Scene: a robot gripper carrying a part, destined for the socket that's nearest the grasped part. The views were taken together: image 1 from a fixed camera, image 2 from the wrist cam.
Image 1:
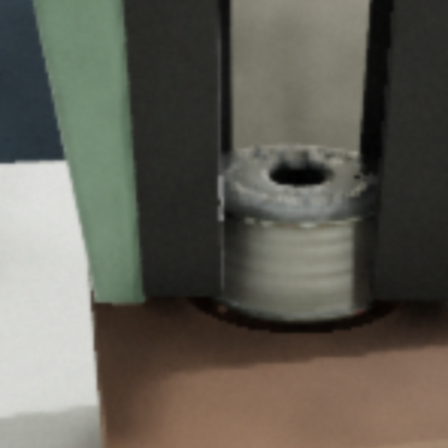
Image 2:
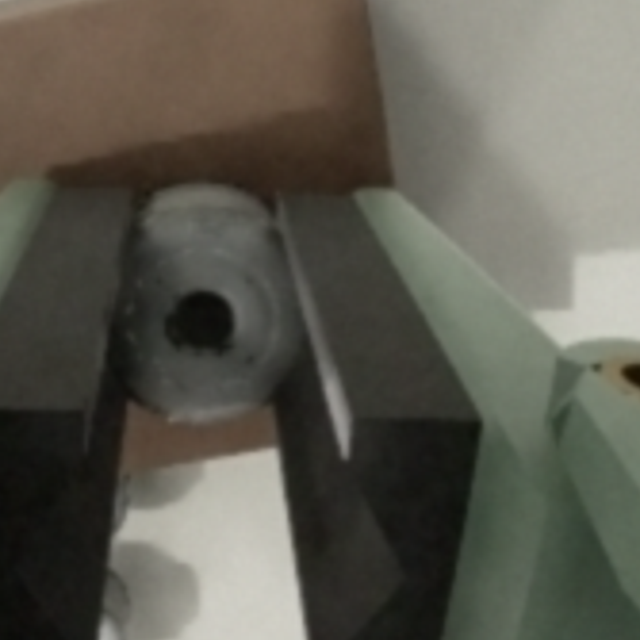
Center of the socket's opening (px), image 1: x=293, y=283
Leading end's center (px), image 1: x=294, y=276
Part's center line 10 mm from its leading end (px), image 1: x=297, y=190
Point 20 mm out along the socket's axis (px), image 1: x=299, y=101
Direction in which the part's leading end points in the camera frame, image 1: [-0.02, 0.87, 0.50]
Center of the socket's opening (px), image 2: x=201, y=290
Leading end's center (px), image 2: x=201, y=282
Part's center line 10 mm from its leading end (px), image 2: x=203, y=315
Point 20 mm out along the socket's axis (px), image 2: x=203, y=379
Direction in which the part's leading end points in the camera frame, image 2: [0.00, -0.42, 0.91]
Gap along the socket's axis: 1 mm
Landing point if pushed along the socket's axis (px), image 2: x=201, y=277
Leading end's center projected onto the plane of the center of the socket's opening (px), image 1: x=294, y=288
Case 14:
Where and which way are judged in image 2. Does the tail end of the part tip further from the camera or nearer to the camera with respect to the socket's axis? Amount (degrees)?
Nearer, 5 deg
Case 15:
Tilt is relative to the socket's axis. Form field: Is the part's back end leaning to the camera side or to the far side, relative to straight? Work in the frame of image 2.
The back end leans 5° to the camera side.
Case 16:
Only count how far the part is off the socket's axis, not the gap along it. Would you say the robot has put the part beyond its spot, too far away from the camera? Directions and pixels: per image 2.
No
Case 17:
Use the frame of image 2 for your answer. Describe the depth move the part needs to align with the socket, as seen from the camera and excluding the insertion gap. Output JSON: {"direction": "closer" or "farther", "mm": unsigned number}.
{"direction": "farther", "mm": 2}
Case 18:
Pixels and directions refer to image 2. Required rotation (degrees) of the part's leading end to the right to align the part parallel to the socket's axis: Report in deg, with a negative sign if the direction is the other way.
0
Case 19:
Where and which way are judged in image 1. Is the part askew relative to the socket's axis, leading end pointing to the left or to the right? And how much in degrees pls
0 deg
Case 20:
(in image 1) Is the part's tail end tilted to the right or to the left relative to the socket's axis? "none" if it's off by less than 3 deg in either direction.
none
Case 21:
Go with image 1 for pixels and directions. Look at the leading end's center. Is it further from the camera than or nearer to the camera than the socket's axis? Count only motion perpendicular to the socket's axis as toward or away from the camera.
Nearer
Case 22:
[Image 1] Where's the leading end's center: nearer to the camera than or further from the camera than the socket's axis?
Nearer
